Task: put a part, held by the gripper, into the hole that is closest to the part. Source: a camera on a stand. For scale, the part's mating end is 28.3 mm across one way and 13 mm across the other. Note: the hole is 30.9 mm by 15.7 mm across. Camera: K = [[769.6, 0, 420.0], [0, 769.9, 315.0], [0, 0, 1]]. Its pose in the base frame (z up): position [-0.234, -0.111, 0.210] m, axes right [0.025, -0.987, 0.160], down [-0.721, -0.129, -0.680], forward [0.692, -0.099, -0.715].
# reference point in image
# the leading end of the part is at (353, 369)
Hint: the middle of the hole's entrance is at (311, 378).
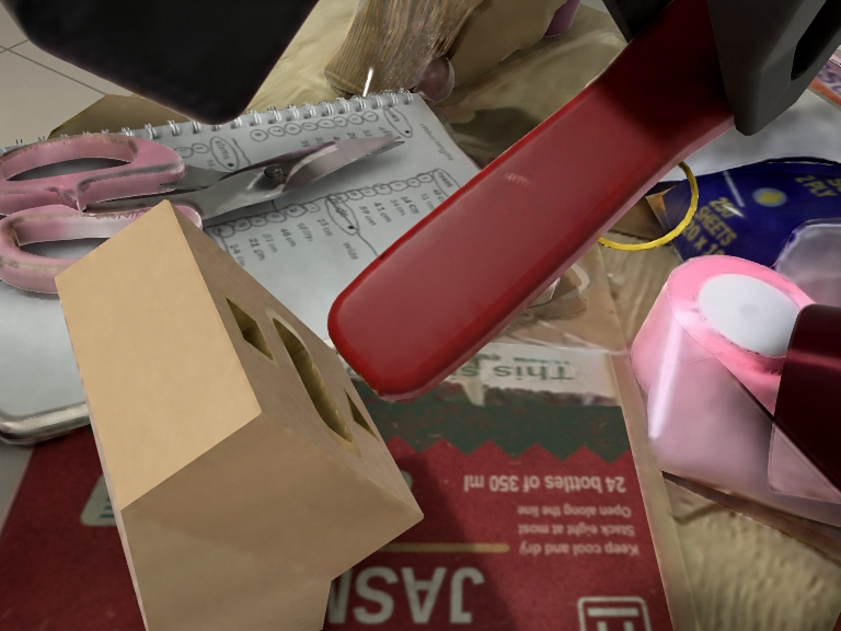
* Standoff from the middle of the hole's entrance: 8.7 mm
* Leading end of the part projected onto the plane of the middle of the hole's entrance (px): (320, 392)

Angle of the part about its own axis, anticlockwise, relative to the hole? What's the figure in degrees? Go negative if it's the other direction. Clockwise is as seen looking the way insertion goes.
+17
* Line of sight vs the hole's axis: 78°
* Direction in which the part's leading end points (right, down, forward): [-0.75, 0.66, -0.01]

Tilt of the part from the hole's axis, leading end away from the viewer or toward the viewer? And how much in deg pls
Toward, 3°

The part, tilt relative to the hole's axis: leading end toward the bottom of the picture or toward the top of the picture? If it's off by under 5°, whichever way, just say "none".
Down

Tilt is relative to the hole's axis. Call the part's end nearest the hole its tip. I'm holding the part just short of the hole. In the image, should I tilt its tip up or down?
Up

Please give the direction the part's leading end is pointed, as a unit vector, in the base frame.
[-0.50, 0.66, -0.56]

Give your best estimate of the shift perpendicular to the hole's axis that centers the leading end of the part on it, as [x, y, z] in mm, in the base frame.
[2.7, 2.2, 1.0]

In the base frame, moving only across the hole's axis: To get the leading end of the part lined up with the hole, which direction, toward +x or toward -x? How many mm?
+x, 2.7 mm

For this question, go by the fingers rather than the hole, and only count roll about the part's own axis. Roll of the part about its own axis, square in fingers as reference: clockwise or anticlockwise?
Anticlockwise

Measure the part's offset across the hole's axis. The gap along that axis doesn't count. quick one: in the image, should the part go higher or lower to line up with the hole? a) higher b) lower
a

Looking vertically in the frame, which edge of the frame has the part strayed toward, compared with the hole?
The bottom edge

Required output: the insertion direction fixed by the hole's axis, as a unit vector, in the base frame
[-0.40, 0.74, -0.55]
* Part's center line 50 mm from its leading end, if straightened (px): (551, 234)
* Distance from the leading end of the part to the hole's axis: 3.6 mm
